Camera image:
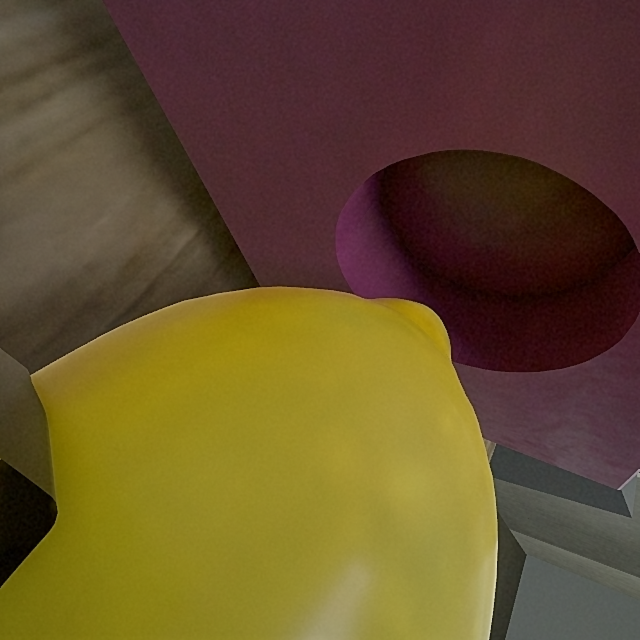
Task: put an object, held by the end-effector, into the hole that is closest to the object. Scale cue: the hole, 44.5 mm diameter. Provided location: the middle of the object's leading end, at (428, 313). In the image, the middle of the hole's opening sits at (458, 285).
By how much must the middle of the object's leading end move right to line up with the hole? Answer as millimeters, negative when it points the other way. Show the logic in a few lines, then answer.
Leading end at (428, 313), hole at (458, 285)
Gap along the axis ≈ 5.5 mm
Pushed straight in, it lands at (440, 288)
Its miss has a component of 15.0 px left
Scale that way ≈ 6.44 px/mm
Offset = 15.0 / 6.44 = 2.3 mm
Answer: 2.3

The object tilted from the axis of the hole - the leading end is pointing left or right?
right

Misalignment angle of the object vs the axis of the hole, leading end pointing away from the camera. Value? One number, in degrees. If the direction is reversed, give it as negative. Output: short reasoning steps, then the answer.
If it were straight, the object would be seen about 54° from end-on
It's seen about 59° from end-on
Its rear end leans 59 - 54 = 5° farther from the camera, so its leading end points closer to the camera
Answer: -5

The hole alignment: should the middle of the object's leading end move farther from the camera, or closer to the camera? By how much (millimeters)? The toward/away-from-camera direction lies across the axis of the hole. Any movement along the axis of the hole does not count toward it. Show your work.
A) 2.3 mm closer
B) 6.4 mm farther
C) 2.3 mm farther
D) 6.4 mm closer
Leading end at (428, 313), hole at (458, 285)
Gap along the axis ≈ 5.5 mm
Pushed straight in, it lands at (440, 288)
Its miss has a component of 9.7 px farther from the camera
Scale that way ≈ 4.17 px/mm
Offset = 9.7 / 4.17 = 2.3 mm
Answer: A

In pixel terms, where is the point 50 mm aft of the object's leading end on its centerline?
(173, 602)

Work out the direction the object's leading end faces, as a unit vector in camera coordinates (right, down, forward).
[0.67, -0.66, 0.33]
